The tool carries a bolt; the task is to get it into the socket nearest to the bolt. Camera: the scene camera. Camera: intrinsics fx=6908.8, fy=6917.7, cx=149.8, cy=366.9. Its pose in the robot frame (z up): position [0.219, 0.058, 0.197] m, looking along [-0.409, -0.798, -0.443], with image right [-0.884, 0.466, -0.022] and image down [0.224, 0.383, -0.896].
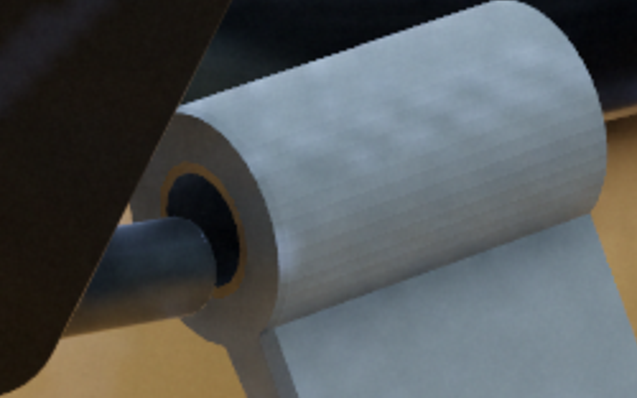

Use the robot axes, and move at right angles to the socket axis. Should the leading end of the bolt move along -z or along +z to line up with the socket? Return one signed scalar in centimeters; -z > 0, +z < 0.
-0.04
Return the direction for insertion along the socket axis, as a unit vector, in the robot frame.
[-0.98, -0.17, 0.00]
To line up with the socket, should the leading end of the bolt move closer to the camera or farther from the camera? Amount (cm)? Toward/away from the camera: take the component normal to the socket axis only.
farther, 0.18 cm
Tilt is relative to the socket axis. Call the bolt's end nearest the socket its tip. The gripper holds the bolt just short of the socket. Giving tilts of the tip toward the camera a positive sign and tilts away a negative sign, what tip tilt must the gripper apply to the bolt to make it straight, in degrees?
+6°
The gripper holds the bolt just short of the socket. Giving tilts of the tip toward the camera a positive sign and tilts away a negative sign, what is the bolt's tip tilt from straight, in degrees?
-6°
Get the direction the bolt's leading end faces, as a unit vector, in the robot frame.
[-0.97, -0.20, -0.17]
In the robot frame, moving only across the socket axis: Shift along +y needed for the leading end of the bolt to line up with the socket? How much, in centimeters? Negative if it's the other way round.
-0.24
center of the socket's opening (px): [203, 230]
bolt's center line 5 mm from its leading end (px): [120, 276]
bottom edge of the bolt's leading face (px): [199, 314]
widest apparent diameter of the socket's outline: 118 px
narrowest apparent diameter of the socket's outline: 65 px
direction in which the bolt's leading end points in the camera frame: [0.77, -0.14, 0.63]
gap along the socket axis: 0.31 cm
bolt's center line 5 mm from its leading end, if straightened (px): [118, 289]
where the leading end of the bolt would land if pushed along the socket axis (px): [228, 250]
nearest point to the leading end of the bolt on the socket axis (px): [161, 244]
